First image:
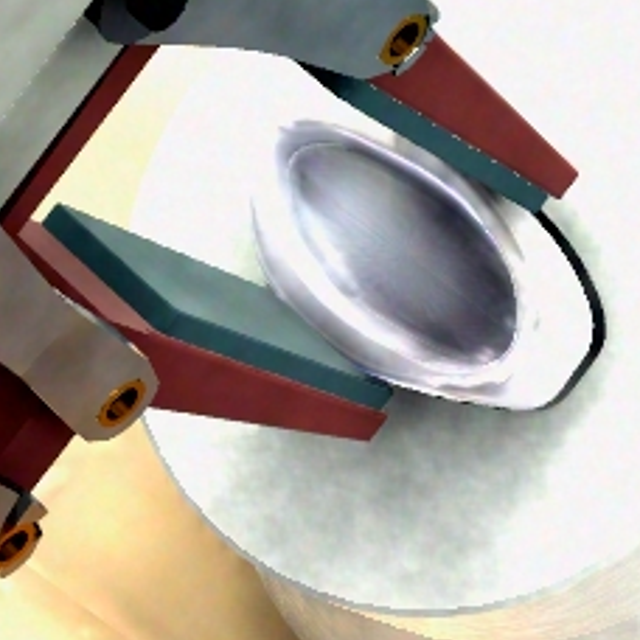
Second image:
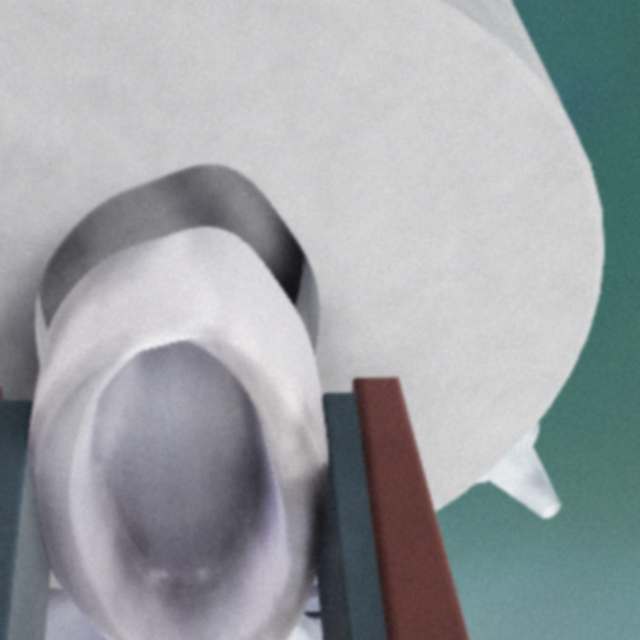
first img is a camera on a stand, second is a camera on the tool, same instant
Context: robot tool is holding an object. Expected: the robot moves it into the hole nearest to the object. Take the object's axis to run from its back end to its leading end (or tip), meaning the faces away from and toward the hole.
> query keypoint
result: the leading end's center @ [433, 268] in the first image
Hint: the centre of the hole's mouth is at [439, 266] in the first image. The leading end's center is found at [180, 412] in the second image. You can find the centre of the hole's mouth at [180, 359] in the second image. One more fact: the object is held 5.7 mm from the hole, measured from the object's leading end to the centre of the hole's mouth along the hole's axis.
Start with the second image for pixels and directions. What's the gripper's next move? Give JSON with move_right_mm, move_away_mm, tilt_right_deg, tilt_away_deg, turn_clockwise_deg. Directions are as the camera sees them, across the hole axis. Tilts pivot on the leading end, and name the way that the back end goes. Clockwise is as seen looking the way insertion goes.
{"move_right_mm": 0.5, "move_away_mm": -2.0, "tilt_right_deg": 5, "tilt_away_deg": 2, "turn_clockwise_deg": 0}
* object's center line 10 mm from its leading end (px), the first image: [401, 251]
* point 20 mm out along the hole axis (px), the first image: [386, 227]
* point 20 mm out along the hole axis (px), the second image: [197, 508]
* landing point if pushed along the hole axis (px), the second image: [176, 373]
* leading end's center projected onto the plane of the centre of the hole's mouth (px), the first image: [448, 278]
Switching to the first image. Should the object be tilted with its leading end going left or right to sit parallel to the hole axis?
left
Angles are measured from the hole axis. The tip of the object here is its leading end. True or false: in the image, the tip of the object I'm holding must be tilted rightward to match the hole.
False
